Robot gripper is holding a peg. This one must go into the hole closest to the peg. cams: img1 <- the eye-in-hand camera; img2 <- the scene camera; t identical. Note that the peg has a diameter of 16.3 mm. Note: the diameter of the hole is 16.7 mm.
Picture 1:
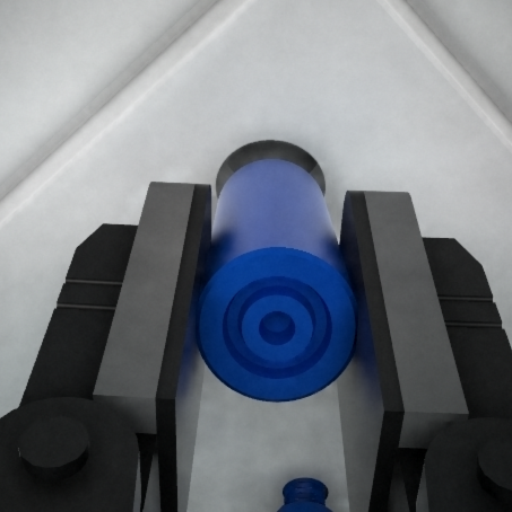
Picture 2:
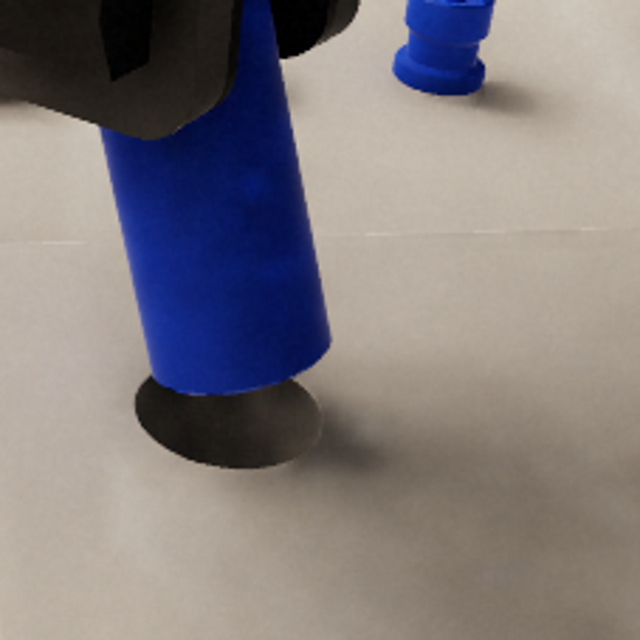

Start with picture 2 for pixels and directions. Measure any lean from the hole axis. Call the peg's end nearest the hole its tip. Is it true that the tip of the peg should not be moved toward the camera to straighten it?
Yes
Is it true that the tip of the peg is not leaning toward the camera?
No
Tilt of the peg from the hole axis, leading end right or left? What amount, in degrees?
right, 18°
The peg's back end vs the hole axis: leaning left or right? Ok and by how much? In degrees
left, 18°
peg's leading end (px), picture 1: x=271, y=211
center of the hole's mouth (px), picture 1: x=270, y=188
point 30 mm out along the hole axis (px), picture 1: x=266, y=313
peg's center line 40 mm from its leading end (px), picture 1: x=275, y=299
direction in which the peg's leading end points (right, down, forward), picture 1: [0.04, -0.27, 0.96]
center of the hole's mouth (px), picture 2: x=228, y=409
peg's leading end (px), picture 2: x=242, y=358
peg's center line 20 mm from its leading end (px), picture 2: x=199, y=144
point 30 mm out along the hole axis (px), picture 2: x=268, y=110
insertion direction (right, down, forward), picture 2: [-0.10, 0.91, 0.41]
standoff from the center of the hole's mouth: 5.7 mm
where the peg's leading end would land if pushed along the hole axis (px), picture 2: x=235, y=410
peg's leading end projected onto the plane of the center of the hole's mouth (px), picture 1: x=271, y=191
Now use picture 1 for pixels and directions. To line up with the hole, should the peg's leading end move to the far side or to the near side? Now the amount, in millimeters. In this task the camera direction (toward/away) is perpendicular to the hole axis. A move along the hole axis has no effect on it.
near side, 0.5 mm
